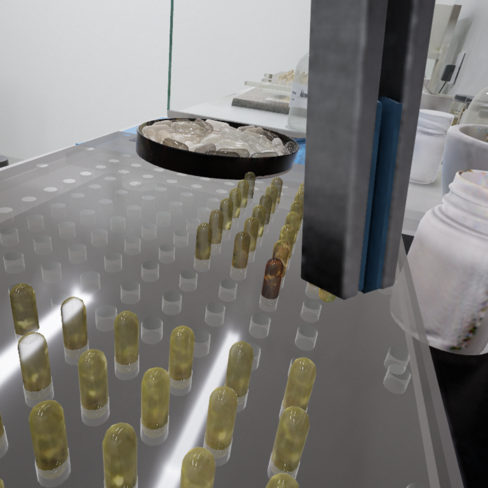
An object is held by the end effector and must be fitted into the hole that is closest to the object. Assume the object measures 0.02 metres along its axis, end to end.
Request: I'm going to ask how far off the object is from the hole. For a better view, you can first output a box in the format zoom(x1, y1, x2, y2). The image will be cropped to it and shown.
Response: zoom(270, 260, 370, 360)
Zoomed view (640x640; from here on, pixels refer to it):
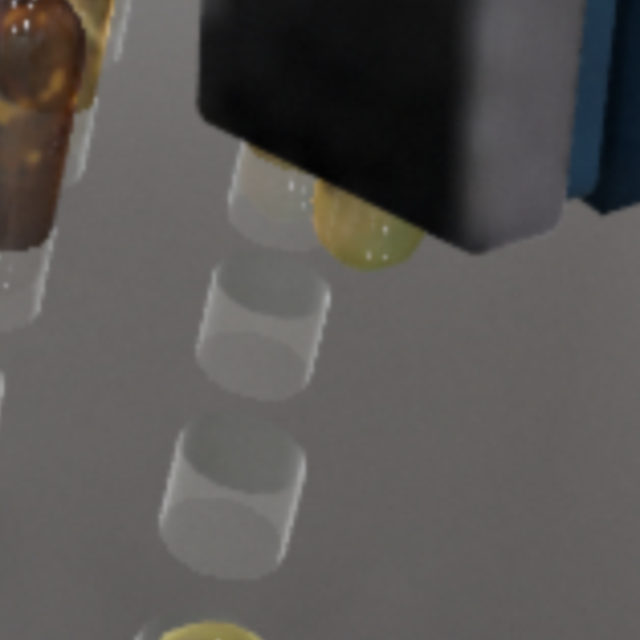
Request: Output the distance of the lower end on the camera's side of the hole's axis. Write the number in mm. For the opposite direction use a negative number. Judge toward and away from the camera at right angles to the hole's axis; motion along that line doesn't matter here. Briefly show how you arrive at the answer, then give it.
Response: Lower end at (358,261), hole at (272,284)
Gap along the axis ≈ 4.7 mm
Pushed straight in, it lands at (340,333)
Its miss has a component of 30.2 px toward the camera
Scale that way ≈ 10.21 px/mm
Offset = 30.2 / 10.21 = 3.0 mm
=> 3.0
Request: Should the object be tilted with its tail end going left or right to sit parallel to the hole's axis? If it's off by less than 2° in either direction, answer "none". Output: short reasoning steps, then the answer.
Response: Lower end at (358,261)
10 mm back along its center line: (399,100)
If it were straight, that would be at (399,100)
The difference has a component of 0.9 px left
At about 20.18 px/mm, that's 0.9 / 20.18 = 0.0 mm
Its tail end leans asin(0.0 / 10) = 0° that way
=> none
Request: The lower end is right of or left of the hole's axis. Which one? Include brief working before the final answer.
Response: Lower end at (358,261), hole at (272,284)
Gap along the axis ≈ 4.7 mm
Pushed straight in, it lands at (340,333)
Its miss has a component of 77.9 px right
Scale that way ≈ 18.94 px/mm
Offset = 77.9 / 18.94 = 4.1 mm
=> Right
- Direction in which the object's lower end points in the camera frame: [-0.12, 0.89, 0.45]
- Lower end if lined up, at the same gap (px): (289,213)
